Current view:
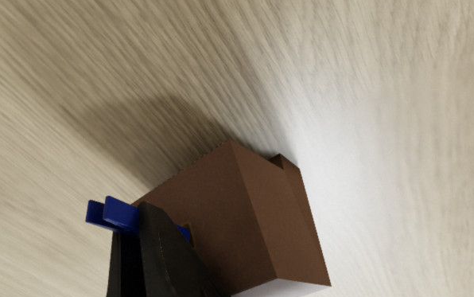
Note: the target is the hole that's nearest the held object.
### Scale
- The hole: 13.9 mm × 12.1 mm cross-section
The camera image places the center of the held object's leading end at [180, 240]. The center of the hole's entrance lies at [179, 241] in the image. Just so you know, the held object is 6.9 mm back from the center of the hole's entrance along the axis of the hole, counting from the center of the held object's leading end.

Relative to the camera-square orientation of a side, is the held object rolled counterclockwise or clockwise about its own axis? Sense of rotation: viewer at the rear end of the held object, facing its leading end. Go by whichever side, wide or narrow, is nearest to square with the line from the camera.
counterclockwise
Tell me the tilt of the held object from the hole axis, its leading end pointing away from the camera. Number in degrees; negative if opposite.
1
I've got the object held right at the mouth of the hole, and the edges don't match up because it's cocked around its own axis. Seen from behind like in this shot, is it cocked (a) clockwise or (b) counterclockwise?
a
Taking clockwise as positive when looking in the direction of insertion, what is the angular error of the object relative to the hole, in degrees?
18°
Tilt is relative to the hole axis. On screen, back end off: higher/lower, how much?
Higher, 5°
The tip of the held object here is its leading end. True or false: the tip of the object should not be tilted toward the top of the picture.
False
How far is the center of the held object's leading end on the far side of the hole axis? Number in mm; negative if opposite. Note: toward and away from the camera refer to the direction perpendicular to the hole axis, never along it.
-6.5
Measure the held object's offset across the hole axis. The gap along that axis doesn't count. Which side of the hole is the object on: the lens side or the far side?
the lens side
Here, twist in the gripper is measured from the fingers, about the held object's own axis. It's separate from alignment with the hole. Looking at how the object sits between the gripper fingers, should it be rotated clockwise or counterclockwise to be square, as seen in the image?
Counterclockwise
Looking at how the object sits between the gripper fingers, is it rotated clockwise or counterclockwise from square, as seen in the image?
Clockwise
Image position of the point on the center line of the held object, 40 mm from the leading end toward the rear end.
[107, 212]
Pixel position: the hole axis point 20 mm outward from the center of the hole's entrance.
[146, 234]
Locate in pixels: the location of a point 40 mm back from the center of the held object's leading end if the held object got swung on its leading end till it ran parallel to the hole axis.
[102, 223]
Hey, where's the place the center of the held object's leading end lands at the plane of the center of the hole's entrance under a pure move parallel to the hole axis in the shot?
[191, 242]
